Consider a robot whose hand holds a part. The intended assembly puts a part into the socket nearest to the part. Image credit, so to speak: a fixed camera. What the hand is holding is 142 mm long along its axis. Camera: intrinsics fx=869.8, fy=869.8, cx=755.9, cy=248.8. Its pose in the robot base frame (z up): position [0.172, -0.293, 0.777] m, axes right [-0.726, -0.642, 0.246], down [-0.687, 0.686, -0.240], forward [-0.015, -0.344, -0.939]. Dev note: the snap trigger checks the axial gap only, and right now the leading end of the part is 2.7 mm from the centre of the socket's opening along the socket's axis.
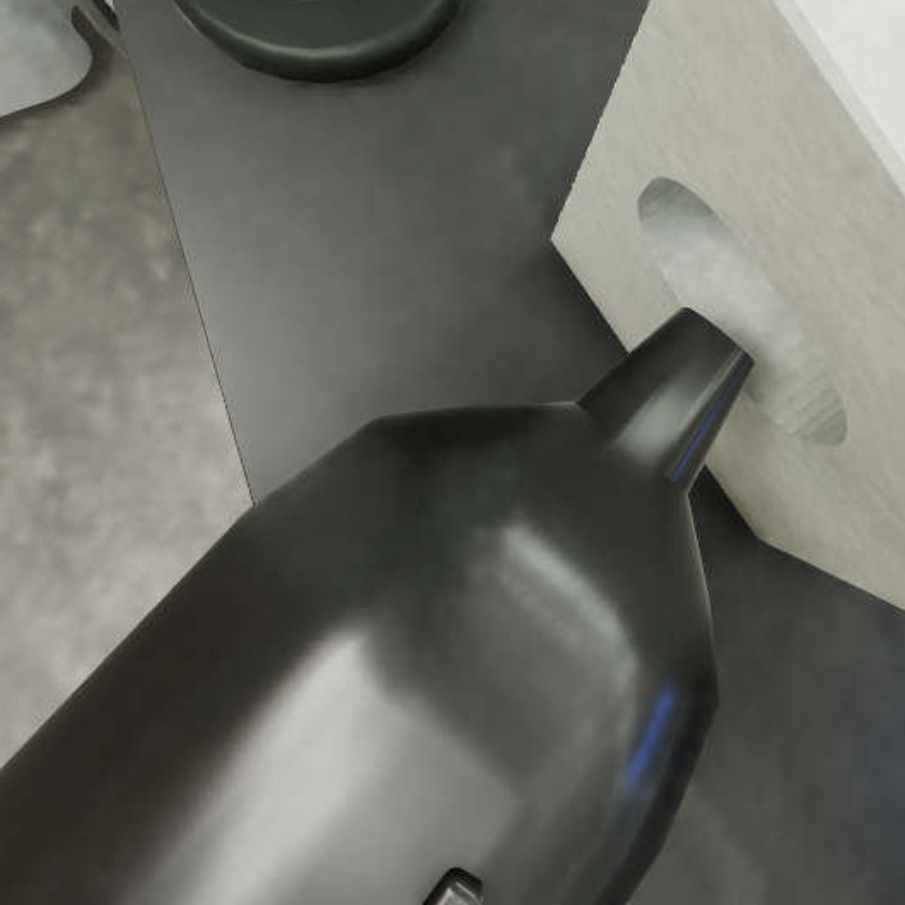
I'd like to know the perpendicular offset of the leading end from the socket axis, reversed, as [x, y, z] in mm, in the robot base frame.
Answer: [0.7, -0.1, -0.3]
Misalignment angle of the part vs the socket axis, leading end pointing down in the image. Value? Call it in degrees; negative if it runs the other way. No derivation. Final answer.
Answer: -15
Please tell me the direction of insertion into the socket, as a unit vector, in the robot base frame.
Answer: [-0.20, -0.98, 0.00]
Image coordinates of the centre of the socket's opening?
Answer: (733, 316)
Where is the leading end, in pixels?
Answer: (717, 336)
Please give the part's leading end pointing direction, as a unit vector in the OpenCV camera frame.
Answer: [0.60, -0.75, 0.27]
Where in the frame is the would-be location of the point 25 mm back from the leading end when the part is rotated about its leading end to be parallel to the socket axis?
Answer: (505, 490)
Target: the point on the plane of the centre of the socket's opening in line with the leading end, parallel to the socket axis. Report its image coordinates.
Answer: (737, 321)
